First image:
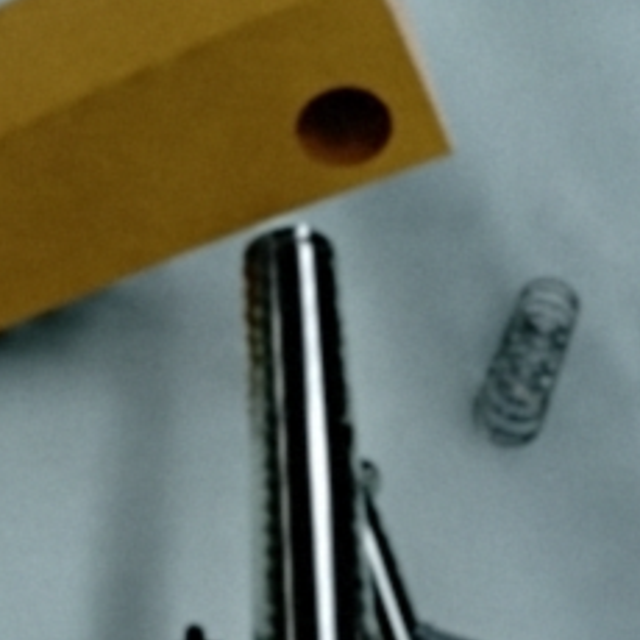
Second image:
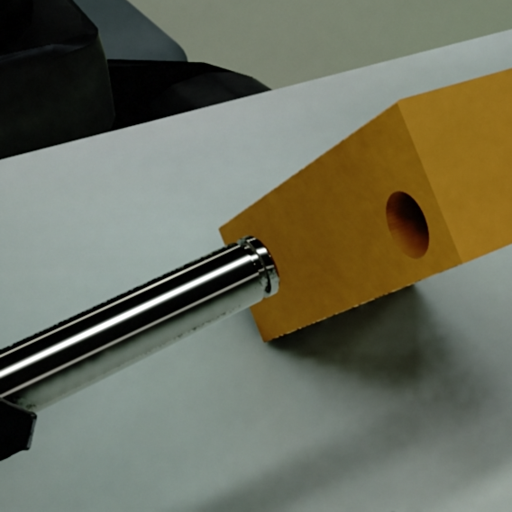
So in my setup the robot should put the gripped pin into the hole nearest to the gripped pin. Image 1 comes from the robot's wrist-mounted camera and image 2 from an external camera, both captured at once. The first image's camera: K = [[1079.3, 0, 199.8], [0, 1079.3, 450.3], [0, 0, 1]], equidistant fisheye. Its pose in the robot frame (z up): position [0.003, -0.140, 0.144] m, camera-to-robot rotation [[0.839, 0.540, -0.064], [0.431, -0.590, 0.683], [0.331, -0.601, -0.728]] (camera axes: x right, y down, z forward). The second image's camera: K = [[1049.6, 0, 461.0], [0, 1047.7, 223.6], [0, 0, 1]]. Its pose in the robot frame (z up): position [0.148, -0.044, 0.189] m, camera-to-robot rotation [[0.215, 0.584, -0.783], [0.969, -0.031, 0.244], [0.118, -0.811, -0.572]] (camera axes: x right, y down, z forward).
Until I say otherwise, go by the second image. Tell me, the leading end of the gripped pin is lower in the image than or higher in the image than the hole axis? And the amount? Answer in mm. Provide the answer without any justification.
2.5 mm higher

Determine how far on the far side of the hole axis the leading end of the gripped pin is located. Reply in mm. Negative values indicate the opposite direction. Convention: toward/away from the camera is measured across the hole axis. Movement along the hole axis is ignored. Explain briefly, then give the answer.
The second image: leading end at (263,263), hole at (407,225)
The first image: leading end at (289,256), hole at (344,128)
Let g be the gap along the axis, d the offset away from the second image's camera, and s the offset downward in the second image
s ≈ -2.5 mm
In the second image it looks 27.6 mm out along the axis: 0.85 g + 0.53 d = 27.6
In the first image it looks -9.3 mm across the axis (right is positive): -0.98 d + 0.17 s = -9.3
Solving: g = 26.8 mm, d = 9.1 mm
Final answer: 9.1

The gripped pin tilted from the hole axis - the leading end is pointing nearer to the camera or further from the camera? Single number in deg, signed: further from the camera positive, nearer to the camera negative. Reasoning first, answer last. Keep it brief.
If it were straight, the gripped pin would be seen about 66° from end-on
It's seen about 68° from end-on
Its back end leans 68 - 66 = 2° further from the camera, so its leading end points nearer to the camera
Final answer: -2

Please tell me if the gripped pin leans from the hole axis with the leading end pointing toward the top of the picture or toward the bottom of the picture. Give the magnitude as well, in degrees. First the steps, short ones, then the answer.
Leading end at (263,263)
30 mm back along its center line: (114,335)
If it were straight, that would be at (109,318)
The difference has a component of 17.3 px toward the bottom of the picture
At about 5.85 px/mm, that's 17.3 / 5.85 = 3.0 mm
Its back end leans asin(3.0 / 30) = 6° that way, so its leading end points toward the top of the picture
Final answer: 6 deg up

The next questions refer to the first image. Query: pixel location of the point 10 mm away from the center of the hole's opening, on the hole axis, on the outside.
(351,169)

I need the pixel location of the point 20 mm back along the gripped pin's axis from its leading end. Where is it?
(298,387)

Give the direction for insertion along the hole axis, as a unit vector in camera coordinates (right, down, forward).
[0.00, -0.77, 0.64]

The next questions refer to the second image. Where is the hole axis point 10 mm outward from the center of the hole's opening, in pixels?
(364,240)

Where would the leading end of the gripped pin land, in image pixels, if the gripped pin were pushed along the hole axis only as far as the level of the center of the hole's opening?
(380,221)

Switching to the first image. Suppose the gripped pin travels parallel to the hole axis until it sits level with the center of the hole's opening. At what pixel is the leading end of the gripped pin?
(278,134)
